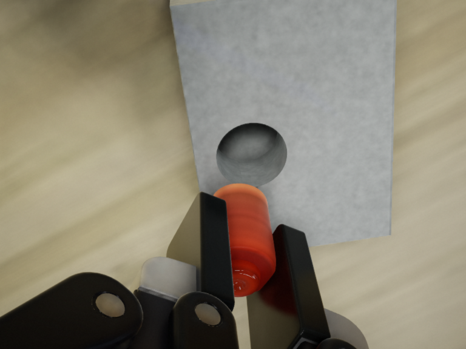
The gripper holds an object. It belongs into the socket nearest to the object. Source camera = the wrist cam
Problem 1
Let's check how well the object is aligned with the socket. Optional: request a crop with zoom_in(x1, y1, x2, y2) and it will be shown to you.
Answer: zoom_in(80, 59, 370, 349)
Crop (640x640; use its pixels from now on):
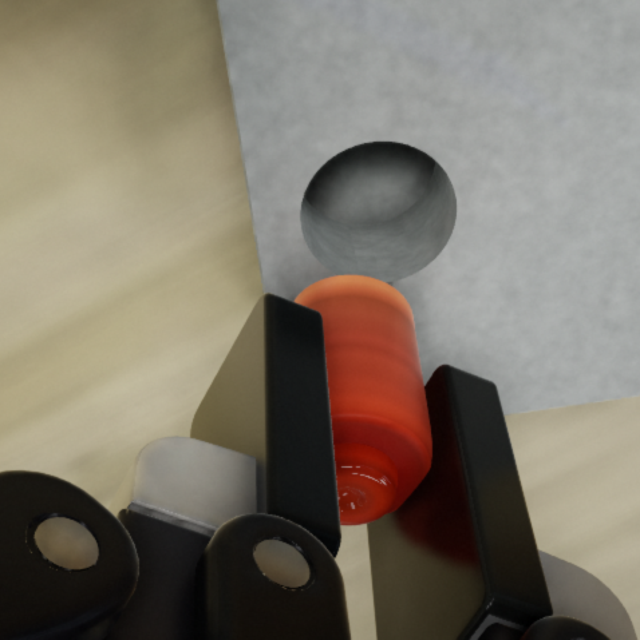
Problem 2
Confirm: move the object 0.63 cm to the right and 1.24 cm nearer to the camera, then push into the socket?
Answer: No. Tilt the object's back end 9° to the right and 12° nearer to the camera, pivoting on its leading end. Then make that move, and slide it straight in.
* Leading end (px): (350, 319)
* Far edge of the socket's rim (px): (393, 281)
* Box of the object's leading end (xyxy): [287, 272, 413, 363]
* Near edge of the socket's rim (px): (363, 143)
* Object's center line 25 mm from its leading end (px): (348, 476)
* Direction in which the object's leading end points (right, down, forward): [0.02, -0.65, 0.76]
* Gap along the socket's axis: 0.22 cm
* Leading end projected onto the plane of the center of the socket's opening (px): (349, 310)
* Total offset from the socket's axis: 1.39 cm
